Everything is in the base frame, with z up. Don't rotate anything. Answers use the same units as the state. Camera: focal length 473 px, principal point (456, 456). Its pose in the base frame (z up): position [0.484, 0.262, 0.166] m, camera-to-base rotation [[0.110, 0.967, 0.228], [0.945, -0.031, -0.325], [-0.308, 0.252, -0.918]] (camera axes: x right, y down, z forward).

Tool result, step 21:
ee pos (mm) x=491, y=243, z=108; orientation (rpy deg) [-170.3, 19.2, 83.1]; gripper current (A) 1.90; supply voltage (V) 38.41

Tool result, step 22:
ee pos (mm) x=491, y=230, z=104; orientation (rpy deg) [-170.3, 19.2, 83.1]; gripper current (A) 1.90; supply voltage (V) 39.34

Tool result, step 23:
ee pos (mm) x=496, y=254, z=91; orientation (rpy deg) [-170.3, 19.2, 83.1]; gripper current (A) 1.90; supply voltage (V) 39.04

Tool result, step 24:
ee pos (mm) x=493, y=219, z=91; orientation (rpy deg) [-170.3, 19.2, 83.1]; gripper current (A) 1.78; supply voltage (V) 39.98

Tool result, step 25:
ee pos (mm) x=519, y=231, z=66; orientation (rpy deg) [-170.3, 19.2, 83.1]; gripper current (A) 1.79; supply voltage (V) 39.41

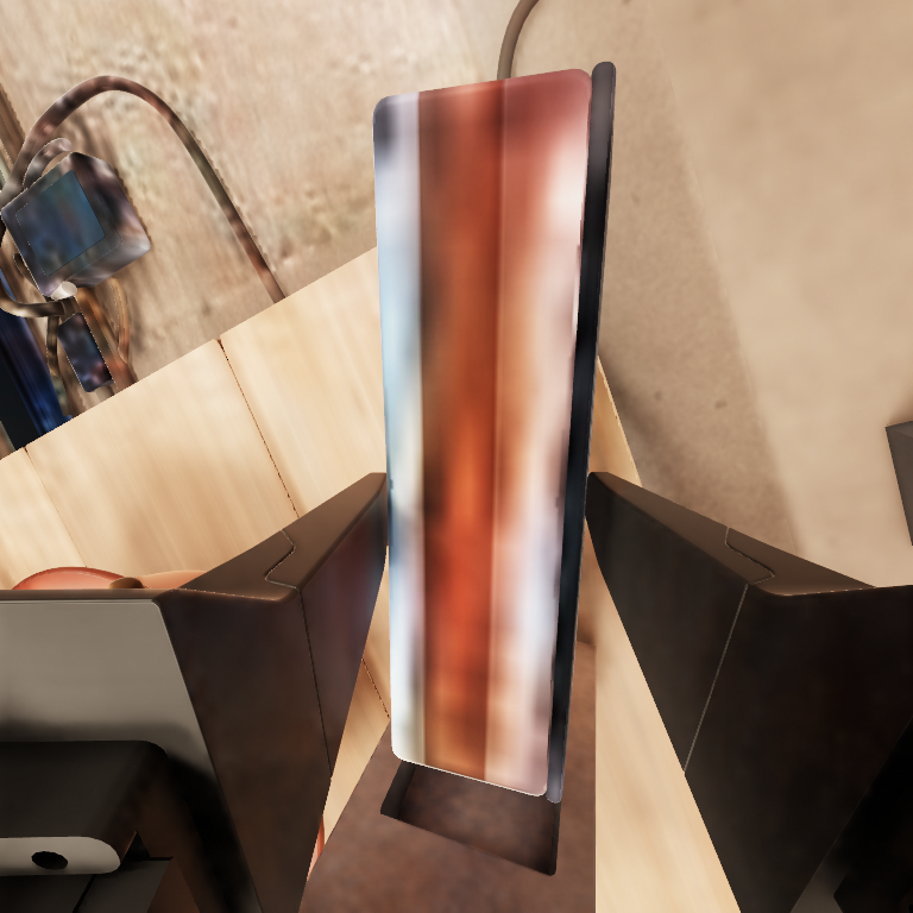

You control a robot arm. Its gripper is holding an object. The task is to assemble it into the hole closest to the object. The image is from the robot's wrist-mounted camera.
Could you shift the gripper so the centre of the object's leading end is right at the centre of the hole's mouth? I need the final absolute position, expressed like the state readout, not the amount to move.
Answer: x=534, y=227, z=66
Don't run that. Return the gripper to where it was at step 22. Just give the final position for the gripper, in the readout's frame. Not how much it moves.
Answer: x=491, y=230, z=104
